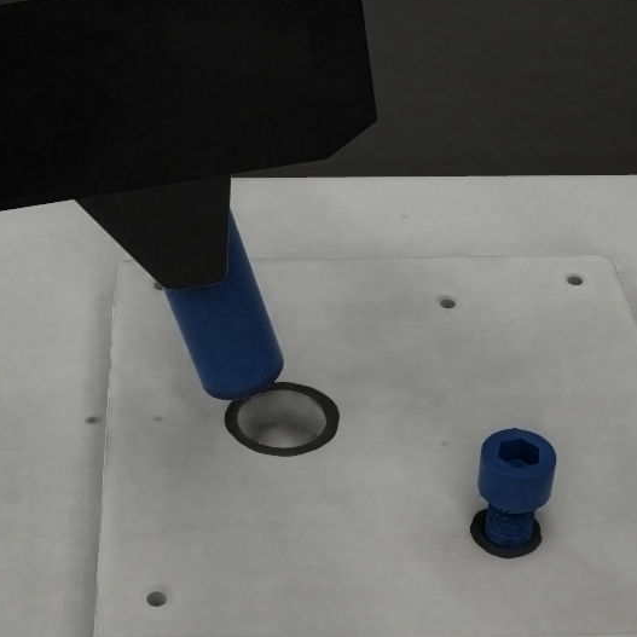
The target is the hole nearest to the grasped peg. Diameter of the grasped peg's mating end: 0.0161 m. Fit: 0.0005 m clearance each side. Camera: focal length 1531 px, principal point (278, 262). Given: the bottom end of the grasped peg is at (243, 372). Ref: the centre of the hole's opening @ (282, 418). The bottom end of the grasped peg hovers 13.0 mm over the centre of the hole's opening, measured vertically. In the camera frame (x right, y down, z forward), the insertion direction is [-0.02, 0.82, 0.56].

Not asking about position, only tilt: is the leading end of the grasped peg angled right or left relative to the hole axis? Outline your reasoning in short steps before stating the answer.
Leading end at (243, 372)
20 mm back along its center line: (212, 289)
If it were straight, that would be at (244, 284)
The difference has a component of 31.8 px left
At about 5.6 px/mm, that's 31.8 / 5.6 = 5.7 mm
Its top leans asin(5.7 / 20) = 17° that way, so its leading end points right
Final answer: Right
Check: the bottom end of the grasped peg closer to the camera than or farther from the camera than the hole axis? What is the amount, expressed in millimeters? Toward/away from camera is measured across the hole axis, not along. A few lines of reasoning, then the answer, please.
Leading end at (243, 372), hole at (282, 418)
Gap along the axis ≈ 13.0 mm
Pushed straight in, it lands at (242, 425)
Its miss has a component of 8.4 px closer to the camera
Scale that way ≈ 3.4 px/mm
Offset = 8.4 / 3.4 = 2.5 mm
Final answer: 2.5 mm closer
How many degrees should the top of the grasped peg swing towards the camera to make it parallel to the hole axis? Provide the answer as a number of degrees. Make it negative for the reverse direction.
-2
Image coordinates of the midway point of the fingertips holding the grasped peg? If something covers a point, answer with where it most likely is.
(189, 244)
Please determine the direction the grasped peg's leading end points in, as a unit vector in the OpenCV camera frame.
[0.26, 0.78, 0.58]
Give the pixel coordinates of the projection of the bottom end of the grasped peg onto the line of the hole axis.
(283, 364)
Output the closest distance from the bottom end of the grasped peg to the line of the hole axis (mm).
7.9
